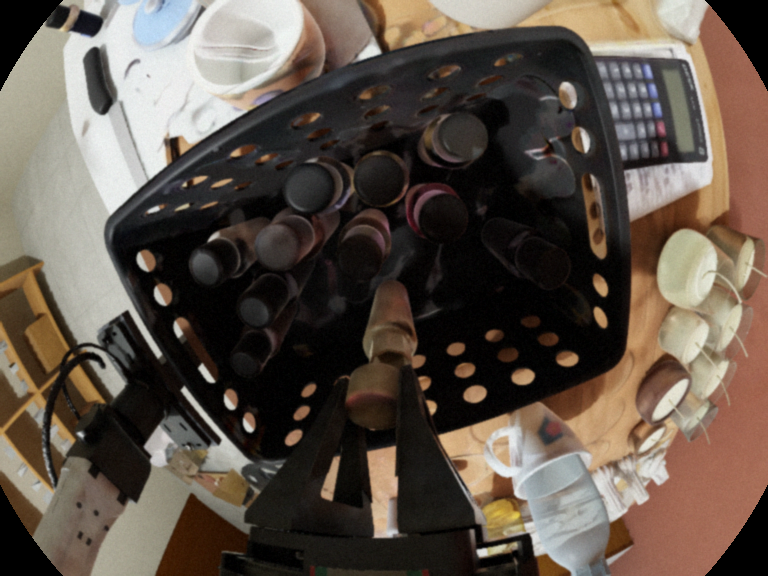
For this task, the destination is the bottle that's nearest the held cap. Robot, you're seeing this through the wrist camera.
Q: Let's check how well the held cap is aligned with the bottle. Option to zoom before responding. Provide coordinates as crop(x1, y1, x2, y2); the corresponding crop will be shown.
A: crop(330, 330, 460, 460)
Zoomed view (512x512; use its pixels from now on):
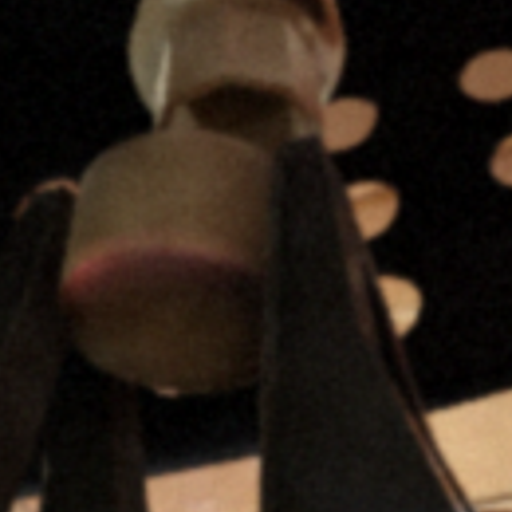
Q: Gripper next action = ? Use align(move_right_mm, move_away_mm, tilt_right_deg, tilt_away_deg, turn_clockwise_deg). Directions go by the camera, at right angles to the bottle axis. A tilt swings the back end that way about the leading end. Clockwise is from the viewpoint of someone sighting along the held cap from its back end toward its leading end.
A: align(5.5, -0.1, 4, -3, 0)
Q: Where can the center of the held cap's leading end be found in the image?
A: (191, 207)
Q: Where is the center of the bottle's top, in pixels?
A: (237, 144)
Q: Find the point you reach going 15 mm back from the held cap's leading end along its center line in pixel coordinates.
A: (179, 299)
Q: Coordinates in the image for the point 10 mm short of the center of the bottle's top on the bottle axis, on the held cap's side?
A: (237, 193)
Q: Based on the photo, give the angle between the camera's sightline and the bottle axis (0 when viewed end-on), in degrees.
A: 37.6°
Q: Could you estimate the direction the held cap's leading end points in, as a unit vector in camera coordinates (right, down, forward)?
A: [0.07, -0.44, 0.90]
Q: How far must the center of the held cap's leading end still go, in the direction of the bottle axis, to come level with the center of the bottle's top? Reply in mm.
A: 13 mm
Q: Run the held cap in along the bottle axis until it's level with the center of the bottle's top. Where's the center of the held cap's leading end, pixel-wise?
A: (194, 144)
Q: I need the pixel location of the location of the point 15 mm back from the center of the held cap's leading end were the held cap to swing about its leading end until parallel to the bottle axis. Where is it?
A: (188, 294)
